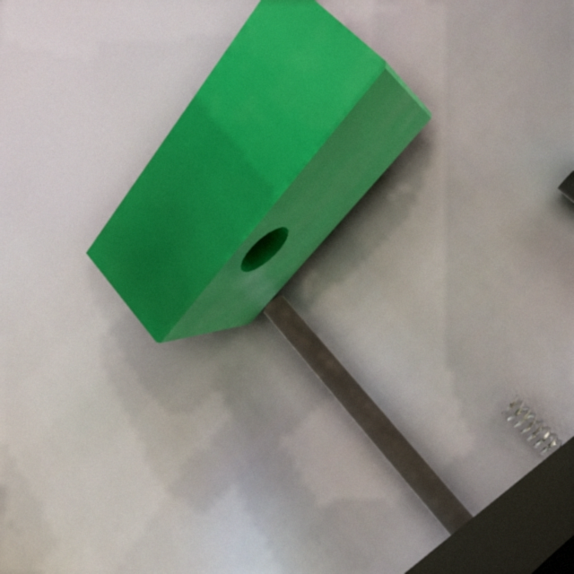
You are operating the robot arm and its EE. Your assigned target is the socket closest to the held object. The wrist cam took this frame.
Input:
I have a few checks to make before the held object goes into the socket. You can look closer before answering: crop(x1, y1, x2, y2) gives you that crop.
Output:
crop(150, 140, 440, 430)
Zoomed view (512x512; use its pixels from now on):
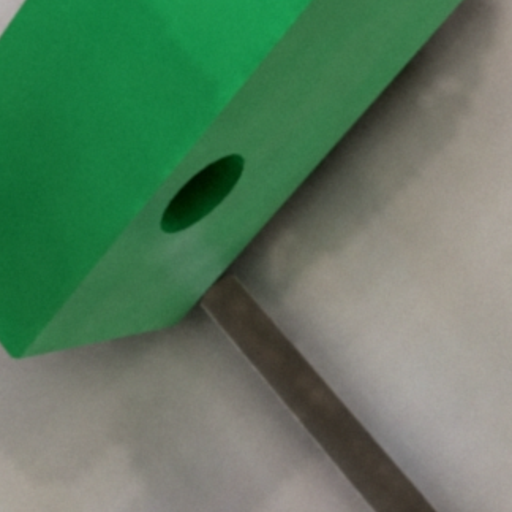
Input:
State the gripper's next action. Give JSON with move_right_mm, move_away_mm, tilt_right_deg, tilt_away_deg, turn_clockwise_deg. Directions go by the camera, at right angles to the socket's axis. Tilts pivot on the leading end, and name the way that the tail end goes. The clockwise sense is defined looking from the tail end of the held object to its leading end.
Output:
{"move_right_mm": 5.1, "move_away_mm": -6.7, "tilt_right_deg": 1, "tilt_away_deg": 4, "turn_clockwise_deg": 0}
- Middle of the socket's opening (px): [203, 194]
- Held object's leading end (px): [218, 290]
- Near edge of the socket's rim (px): [190, 178]
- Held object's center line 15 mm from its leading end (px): [316, 406]
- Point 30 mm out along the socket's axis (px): [426, 438]
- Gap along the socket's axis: 6 mm
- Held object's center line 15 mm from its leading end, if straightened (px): [320, 405]
